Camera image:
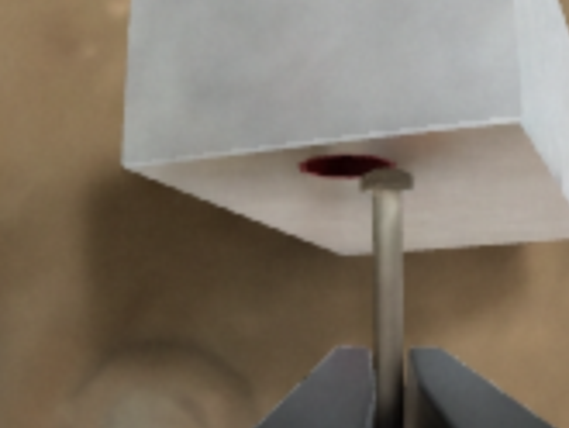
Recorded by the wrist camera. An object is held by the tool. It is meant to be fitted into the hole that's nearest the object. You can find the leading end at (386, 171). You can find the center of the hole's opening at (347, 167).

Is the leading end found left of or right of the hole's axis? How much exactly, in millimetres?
5 mm right
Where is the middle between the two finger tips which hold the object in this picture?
(381, 387)
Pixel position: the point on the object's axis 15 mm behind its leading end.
(388, 289)
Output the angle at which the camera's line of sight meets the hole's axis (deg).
76
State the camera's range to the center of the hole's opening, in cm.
12.0 cm
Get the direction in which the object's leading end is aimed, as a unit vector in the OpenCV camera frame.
[0.00, -0.98, 0.18]
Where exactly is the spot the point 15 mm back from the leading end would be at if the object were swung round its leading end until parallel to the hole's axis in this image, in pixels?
(388, 289)
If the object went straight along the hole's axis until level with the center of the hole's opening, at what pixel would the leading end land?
(385, 156)
